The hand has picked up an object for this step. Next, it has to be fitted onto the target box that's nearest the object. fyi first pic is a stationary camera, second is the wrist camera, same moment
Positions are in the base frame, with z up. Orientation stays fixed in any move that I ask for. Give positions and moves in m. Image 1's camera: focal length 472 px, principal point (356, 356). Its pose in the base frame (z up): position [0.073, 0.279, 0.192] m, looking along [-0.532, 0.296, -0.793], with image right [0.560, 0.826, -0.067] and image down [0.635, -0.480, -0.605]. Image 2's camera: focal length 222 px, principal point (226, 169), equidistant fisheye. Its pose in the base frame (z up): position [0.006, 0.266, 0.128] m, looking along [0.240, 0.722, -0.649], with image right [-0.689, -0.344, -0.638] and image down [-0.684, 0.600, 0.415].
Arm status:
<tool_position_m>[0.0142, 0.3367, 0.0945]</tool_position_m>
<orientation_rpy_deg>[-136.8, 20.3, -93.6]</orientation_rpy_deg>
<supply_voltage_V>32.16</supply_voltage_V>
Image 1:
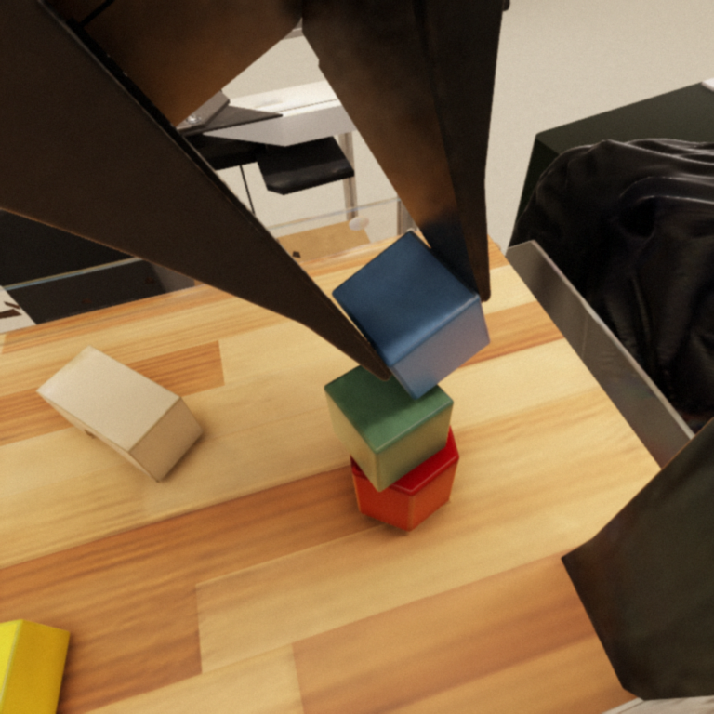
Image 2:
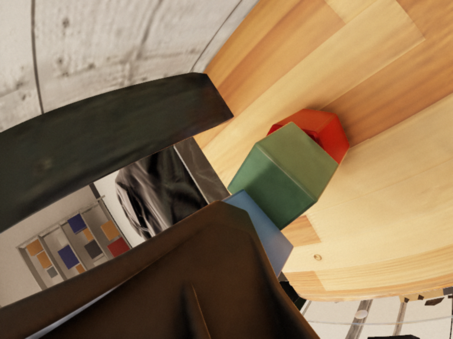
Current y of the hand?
0.3367 m
